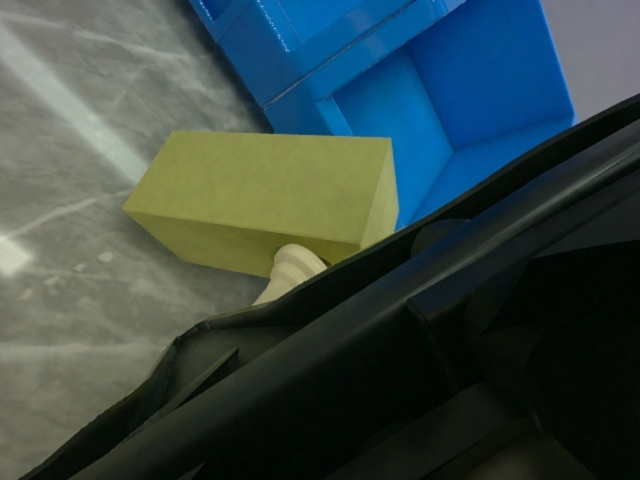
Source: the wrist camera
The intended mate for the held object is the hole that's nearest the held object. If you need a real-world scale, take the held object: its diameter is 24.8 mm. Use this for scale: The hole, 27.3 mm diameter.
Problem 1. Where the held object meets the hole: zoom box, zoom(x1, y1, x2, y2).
zoom(200, 180, 380, 360)
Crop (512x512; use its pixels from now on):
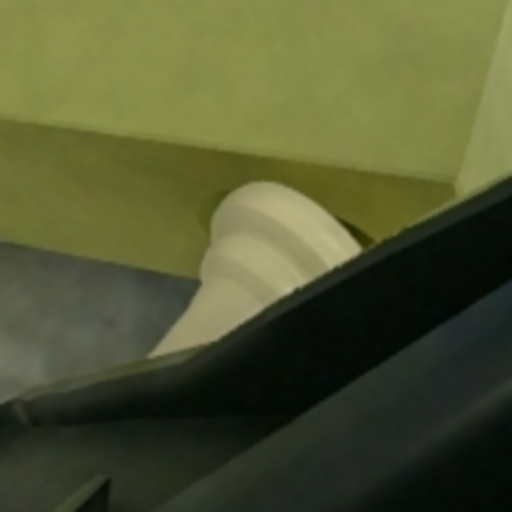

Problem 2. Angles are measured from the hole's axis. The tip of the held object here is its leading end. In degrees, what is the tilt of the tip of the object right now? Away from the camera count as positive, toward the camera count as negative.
+9°

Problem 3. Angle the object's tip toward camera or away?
toward

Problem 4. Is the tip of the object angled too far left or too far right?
Too far right

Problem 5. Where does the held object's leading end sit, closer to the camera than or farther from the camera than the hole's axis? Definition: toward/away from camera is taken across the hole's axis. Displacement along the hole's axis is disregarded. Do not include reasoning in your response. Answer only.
Closer

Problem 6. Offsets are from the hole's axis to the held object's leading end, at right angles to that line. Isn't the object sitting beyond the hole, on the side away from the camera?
No

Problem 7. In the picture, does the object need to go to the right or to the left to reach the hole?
It needs to go to the left.

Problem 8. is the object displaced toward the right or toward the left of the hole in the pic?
toward the right
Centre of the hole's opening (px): (294, 244)
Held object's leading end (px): (310, 264)
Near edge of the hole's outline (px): (307, 203)
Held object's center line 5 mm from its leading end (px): (282, 290)
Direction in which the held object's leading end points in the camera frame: [0.64, -0.56, 0.52]
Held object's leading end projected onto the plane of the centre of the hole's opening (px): (327, 217)
